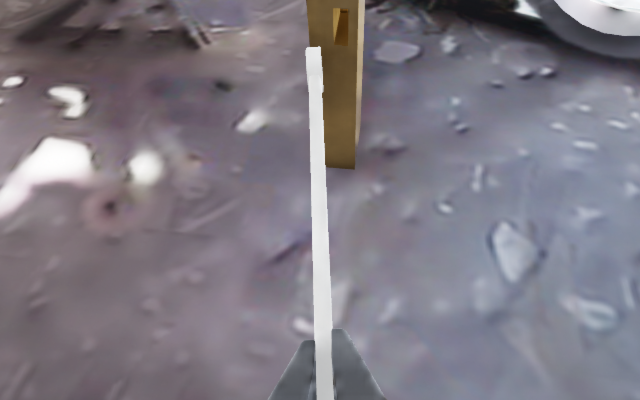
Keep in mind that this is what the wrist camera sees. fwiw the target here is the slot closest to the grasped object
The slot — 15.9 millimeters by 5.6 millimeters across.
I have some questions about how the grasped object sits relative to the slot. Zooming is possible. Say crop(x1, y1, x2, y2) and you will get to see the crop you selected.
crop(200, 0, 420, 220)
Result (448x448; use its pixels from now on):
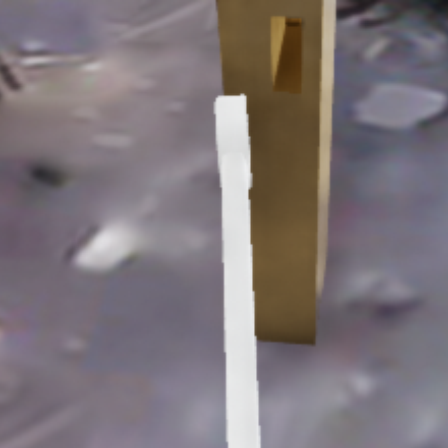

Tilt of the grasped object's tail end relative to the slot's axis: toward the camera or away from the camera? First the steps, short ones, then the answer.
If it were straight, the grasped object would be seen about 40° from end-on
It's seen about 39° from end-on
Its tail end leans 40 - 39 = 1° toward the camera, so its leading end points away from the camera
Answer: Toward

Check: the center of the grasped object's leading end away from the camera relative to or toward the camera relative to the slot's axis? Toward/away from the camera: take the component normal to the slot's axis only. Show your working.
Leading end at (232, 114), slot at (286, 56)
Gap along the axis ≈ 16.5 mm
Pushed straight in, it lands at (245, 56)
Its miss has a component of 9.0 px away from the camera
Scale that way ≈ 4.67 px/mm
Offset = 9.0 / 4.67 = 1.9 mm
Answer: Away

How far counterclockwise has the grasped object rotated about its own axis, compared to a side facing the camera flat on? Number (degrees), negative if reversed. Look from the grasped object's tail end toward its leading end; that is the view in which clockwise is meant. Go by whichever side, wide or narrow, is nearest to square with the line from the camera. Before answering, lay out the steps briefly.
Across its leading end, its midline runs from (218, 115) to (247, 113)
Square to the camera, that would run from (218, 114) to (247, 113)
So it's rolled about 2° counterclockwise
Answer: 2

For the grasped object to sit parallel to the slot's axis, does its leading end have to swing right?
Yes

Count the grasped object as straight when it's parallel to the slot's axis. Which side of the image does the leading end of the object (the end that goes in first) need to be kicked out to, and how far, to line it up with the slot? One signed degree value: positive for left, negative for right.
-10°

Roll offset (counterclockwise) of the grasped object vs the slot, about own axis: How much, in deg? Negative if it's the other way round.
1

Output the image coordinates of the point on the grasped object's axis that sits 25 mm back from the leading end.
(236, 215)

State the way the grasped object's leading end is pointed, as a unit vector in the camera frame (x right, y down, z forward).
[-0.03, -0.83, 0.56]

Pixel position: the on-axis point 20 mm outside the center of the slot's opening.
(273, 127)
